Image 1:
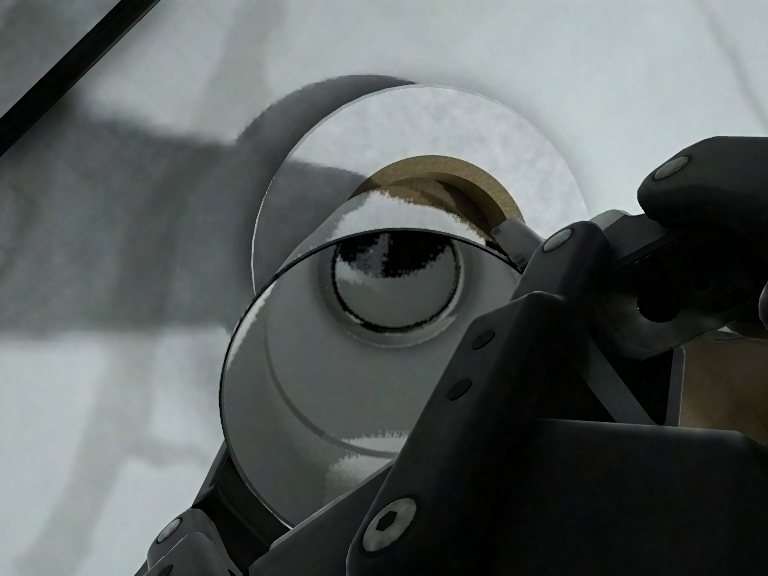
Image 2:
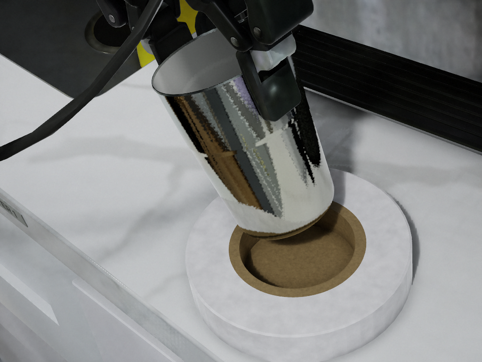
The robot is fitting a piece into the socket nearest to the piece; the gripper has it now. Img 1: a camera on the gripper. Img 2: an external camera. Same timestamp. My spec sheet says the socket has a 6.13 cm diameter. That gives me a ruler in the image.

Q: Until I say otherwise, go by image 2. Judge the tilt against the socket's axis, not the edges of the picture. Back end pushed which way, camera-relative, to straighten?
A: Toward the camera.

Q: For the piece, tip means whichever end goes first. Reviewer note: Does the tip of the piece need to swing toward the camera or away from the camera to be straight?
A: The tip needs to swing 12° away from the camera.

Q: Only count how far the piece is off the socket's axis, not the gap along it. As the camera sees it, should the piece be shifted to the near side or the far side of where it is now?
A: the near side

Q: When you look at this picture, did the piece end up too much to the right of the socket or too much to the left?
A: left

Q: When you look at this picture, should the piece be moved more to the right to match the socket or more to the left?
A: right

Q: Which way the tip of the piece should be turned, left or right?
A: It should be turned to the left.

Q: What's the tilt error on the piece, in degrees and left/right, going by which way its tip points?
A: 15° right

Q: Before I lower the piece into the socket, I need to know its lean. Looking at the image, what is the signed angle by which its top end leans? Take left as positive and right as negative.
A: 15°
